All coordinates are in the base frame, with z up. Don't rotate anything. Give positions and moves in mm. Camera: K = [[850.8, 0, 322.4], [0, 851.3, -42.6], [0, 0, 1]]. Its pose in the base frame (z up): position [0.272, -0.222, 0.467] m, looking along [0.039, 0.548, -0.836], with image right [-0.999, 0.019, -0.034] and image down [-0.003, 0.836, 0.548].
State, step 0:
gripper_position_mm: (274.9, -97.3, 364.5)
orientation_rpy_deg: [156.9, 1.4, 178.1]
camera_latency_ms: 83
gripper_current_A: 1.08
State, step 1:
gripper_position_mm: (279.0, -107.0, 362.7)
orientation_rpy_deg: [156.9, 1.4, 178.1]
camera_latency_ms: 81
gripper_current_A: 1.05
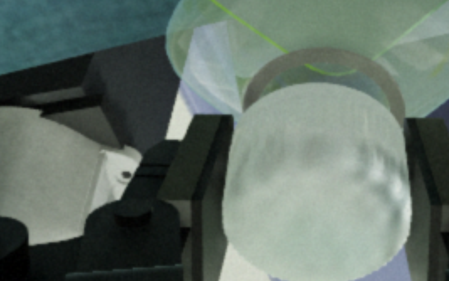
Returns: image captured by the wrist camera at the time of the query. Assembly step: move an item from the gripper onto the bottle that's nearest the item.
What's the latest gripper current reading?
1.05 A
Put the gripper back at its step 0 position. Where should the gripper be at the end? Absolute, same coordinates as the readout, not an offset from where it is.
(274.9, -97.3, 364.5)
